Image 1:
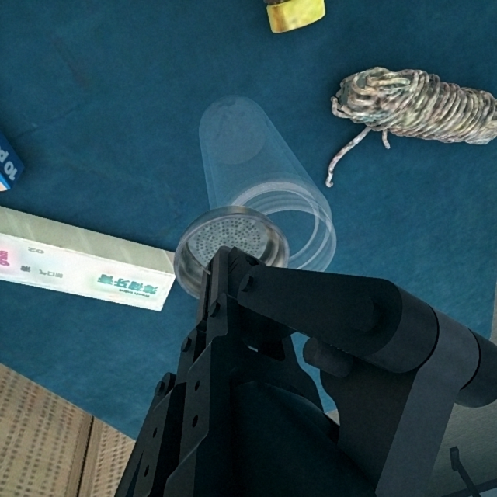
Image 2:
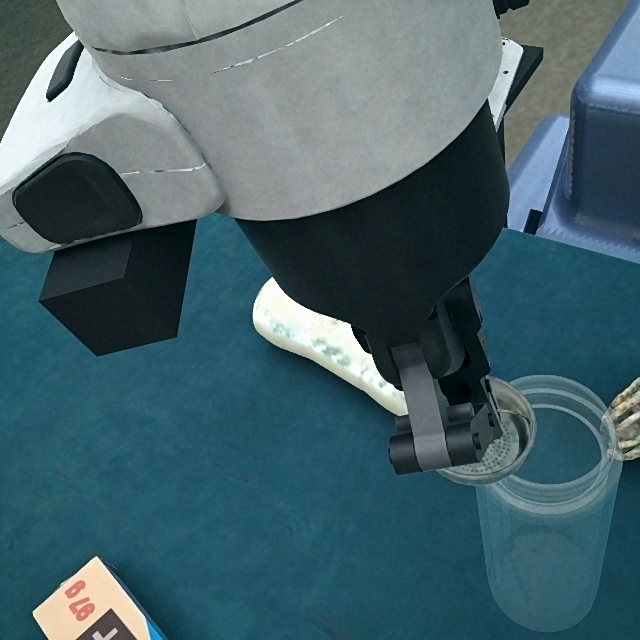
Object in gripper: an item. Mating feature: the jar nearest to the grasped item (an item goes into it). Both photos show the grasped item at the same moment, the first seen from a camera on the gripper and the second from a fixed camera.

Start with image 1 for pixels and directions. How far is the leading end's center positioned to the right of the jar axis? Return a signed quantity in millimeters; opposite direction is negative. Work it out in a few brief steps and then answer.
Leading end at (228, 243), jar at (282, 255)
Gap along the axis ≈ 3.2 mm
Pushed straight in, it lands at (227, 239)
Its miss has a component of 48.2 px to the left
Scale that way ≈ 2.0 px/mm
Offset = 48.2 / 2.0 = 24.1 mm
Answer: -24.1
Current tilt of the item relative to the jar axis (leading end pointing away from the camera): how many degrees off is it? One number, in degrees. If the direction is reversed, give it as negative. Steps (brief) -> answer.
If it were straight, the item would be seen about 37° from end-on
It's seen about 38° from end-on
Its tail end leans 38 - 37 = 1° further from the camera, so its leading end points nearer to the camera
Answer: -1
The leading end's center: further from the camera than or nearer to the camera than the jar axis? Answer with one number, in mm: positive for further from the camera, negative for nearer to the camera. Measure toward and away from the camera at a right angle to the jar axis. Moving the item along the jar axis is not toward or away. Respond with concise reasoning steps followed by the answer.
Image 1: leading end at (228, 243), jar at (282, 255)
Image 2: leading end at (475, 441), jar at (544, 428)
Let g be the gap along the axis, d the offset away from image 1's camera, and s the offset to the right in image 1
s ≈ -24.1 mm
In image 1 it looks -14.4 mm out along the axis: 0.66 g + 0.74 d + 0.08 s = -14.4
In image 2 it looks -7.5 mm out along the axis: 0.5 g - 0.44 d + 0.74 s = -7.5
Solving: g = 3.3 mm, d = -19.8 mm
Answer: -19.8
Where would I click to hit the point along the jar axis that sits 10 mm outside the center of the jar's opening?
(287, 267)
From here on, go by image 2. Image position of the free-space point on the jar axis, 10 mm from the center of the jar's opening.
(545, 416)
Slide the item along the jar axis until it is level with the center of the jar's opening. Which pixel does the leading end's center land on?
(475, 444)
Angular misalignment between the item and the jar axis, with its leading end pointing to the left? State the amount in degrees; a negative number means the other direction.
1
